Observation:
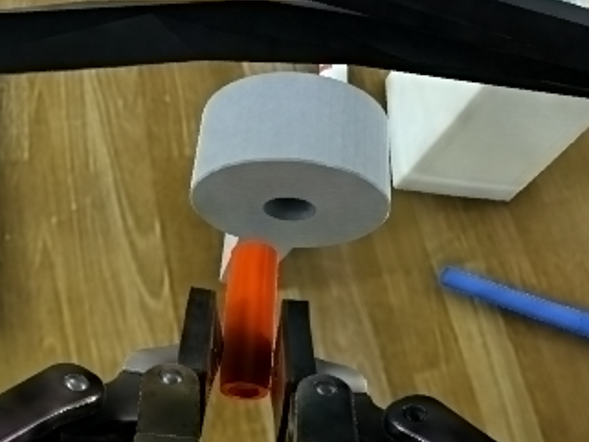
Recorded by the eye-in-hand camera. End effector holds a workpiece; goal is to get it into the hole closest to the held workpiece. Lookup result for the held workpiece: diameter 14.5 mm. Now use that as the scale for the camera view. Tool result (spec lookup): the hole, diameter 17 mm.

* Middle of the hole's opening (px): (289, 209)
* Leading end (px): (254, 254)
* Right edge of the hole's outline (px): (316, 211)
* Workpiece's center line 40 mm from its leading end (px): (245, 372)
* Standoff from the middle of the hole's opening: 16.3 mm
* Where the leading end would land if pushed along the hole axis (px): (259, 207)

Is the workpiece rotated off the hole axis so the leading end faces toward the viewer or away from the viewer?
Away

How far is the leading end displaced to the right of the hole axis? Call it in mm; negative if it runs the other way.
-9.6
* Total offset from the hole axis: 9.6 mm
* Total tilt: 12 deg
